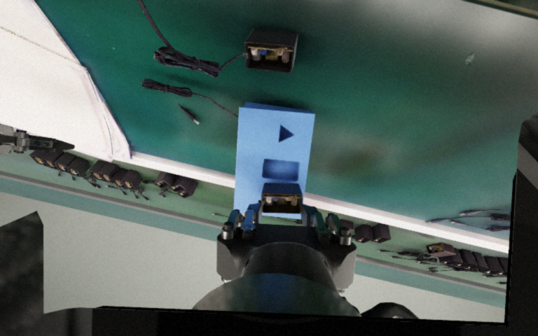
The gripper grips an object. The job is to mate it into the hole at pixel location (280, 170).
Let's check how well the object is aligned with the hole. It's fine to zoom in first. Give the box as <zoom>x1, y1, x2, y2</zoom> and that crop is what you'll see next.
<zoom>240, 150, 340, 250</zoom>
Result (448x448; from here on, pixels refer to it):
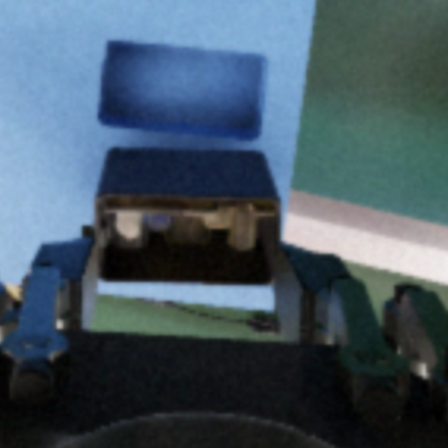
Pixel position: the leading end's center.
(184, 187)
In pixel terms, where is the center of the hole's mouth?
(182, 90)
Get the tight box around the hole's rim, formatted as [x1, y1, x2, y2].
[97, 39, 270, 141]
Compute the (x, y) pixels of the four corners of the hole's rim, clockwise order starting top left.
(104, 39), (270, 55), (259, 141), (97, 125)
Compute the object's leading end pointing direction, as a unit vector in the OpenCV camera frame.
[0.05, -0.23, 0.97]
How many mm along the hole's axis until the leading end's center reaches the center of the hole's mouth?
Unclear from nearly end-on: about 0 to 24 mm. A look from the side would settle it.
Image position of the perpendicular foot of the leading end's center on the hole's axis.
(182, 93)
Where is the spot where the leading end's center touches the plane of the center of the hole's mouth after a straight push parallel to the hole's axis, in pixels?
(184, 183)
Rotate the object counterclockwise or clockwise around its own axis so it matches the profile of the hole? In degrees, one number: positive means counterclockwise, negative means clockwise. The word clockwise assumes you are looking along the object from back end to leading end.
-5
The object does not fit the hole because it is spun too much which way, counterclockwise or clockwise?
counterclockwise
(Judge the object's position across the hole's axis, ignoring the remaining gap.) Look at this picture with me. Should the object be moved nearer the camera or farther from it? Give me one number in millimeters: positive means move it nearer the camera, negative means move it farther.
+30.1 mm
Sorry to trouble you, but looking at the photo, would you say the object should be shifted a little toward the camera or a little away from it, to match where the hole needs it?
toward
